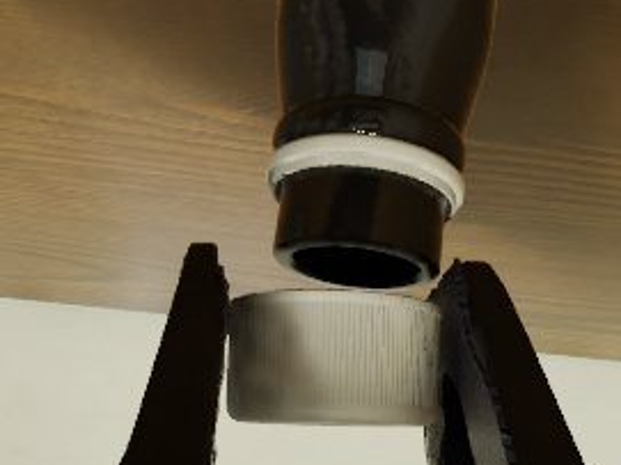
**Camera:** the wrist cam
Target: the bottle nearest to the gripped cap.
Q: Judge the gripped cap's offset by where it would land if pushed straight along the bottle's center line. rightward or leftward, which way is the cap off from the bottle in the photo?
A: leftward
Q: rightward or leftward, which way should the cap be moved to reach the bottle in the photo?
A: rightward
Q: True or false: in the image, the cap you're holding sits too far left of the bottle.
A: True
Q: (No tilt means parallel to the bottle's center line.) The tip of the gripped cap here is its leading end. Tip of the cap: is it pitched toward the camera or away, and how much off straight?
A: Toward, 5°
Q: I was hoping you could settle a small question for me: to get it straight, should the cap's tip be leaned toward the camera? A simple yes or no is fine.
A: No
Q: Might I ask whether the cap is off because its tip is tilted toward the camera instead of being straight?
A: Yes
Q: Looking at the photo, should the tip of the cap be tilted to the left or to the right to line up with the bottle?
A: To the right.
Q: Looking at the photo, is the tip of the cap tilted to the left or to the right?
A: To the left.
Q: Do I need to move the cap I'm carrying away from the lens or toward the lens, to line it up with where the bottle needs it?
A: I need to move it away from the lens.
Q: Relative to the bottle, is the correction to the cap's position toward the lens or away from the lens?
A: Away from the lens
